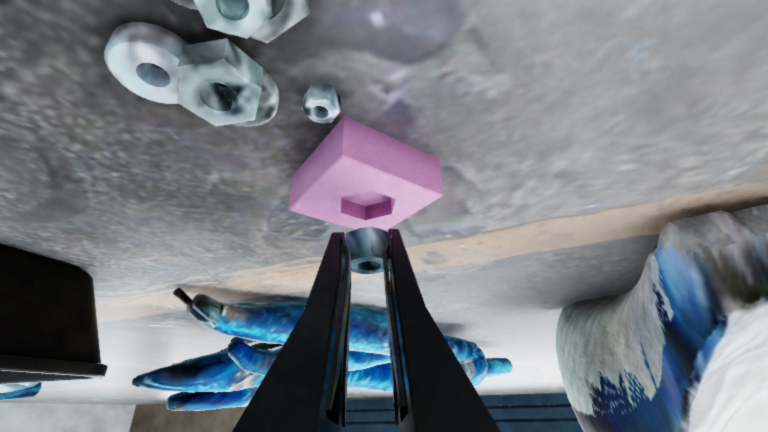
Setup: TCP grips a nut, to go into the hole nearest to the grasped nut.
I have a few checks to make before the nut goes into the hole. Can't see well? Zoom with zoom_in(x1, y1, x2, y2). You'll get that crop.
zoom_in(300, 130, 460, 290)
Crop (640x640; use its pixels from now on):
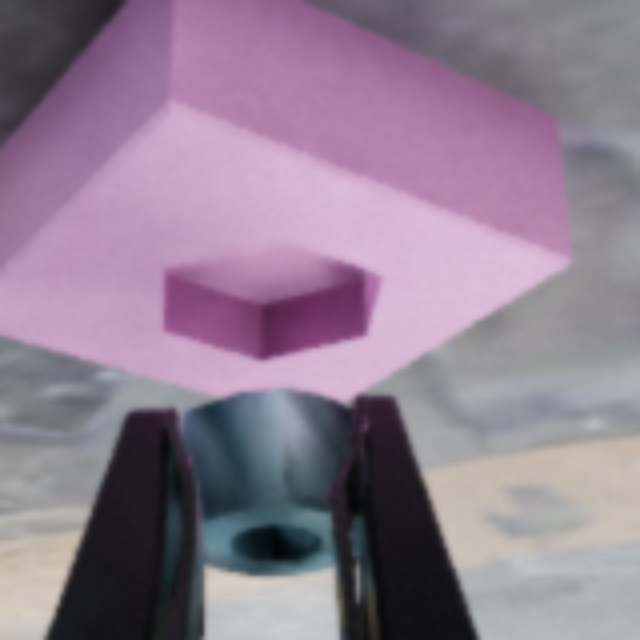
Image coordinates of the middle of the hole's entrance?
(270, 304)
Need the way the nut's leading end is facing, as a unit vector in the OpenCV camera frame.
[-0.04, -0.86, 0.51]
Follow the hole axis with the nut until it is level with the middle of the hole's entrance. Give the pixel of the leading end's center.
(274, 287)
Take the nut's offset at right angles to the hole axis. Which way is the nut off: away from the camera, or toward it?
toward
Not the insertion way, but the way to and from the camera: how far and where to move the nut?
3 mm farther from the camera
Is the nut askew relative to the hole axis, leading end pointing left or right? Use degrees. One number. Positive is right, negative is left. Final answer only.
-1
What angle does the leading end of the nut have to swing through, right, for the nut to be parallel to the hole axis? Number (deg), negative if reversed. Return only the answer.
1
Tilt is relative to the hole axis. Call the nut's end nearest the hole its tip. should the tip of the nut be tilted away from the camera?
no
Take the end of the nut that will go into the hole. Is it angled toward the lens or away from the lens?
Away from the lens
